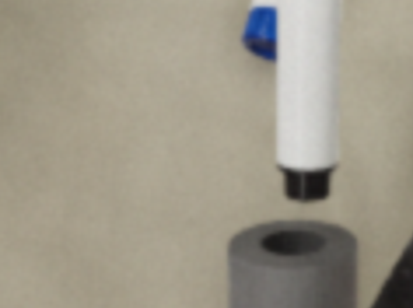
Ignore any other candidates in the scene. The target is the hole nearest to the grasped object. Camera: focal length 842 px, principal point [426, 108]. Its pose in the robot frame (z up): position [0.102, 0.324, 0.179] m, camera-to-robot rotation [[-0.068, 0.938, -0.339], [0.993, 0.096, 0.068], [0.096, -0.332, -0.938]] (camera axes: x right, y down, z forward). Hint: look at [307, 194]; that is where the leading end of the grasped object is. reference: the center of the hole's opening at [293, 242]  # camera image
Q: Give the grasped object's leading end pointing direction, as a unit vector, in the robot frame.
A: [0.84, 0.07, -0.54]
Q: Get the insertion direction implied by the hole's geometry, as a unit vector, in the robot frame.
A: [0.84, 0.07, -0.54]
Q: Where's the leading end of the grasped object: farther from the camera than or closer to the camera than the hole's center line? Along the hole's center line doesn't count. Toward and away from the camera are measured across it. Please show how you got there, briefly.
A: Leading end at [307, 194], hole at [293, 242]
Gap along the axis ≈ 5.9 mm
Pushed straight in, it lands at [307, 230]
Its miss has a component of 11.4 px farther from the camera
Scale that way ≈ 2.46 px/mm
Offset = 11.4 / 2.46 = 4.6 mm
Answer: farther
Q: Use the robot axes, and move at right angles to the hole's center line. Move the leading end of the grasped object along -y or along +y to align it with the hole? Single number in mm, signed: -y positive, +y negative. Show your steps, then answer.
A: Move right ≈ -2.0 mm, along [-0.11, 0.99, -0.05]
Move farther from the camera ≈ -4.6 mm, along [-0.53, -0.10, -0.84]
y: -2.0 × 0.99 + -4.6 × -0.1 = -1.5 mm
Answer: 1.5
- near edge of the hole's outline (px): [293, 255]
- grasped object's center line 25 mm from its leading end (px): [309, 33]
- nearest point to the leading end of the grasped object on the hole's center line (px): [293, 205]
